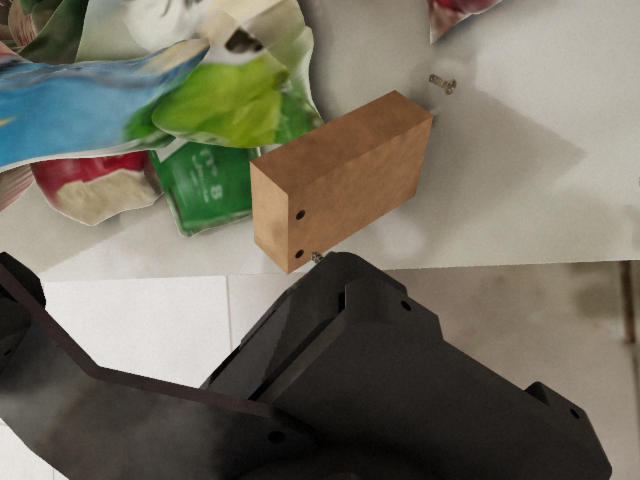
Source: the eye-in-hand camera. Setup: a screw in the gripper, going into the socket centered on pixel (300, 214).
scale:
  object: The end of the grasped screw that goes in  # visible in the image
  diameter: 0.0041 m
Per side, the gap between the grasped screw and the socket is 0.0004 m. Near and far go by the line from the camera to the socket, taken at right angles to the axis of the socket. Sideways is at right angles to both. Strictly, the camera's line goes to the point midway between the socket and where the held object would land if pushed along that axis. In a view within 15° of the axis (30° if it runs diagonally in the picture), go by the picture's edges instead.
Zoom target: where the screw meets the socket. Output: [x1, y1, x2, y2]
[220, 160, 360, 300]
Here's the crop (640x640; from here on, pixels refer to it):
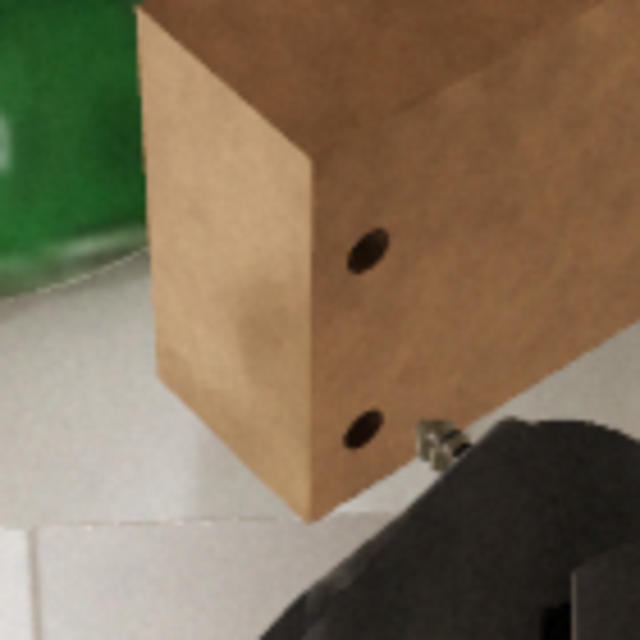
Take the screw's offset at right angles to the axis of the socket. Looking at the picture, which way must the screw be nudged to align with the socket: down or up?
Up
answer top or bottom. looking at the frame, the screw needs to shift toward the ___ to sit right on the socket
top
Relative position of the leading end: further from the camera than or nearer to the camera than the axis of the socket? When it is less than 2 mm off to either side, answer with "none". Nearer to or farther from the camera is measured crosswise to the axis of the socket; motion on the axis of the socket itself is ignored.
Nearer
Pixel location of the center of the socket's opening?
[368, 251]
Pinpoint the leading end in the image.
[420, 425]
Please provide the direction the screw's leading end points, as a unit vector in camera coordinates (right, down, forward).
[-0.68, -0.59, 0.43]
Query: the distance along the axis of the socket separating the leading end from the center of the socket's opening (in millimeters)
22 mm
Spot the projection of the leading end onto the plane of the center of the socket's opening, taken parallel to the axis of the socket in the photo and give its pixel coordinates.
[251, 268]
